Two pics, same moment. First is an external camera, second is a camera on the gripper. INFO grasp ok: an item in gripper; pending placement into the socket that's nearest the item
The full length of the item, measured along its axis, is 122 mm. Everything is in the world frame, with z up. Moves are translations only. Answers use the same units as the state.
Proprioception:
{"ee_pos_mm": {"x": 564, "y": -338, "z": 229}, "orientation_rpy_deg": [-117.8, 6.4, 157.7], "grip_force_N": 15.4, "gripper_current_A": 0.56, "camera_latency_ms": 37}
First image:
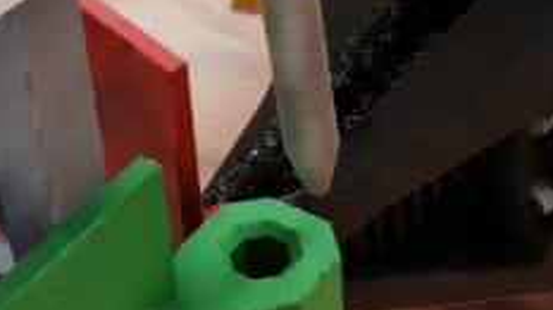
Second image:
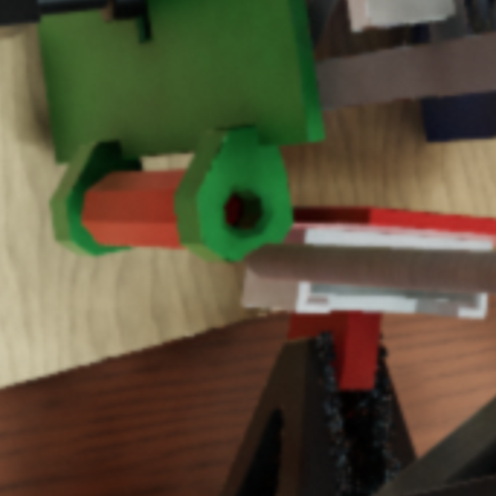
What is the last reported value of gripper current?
0.56 A
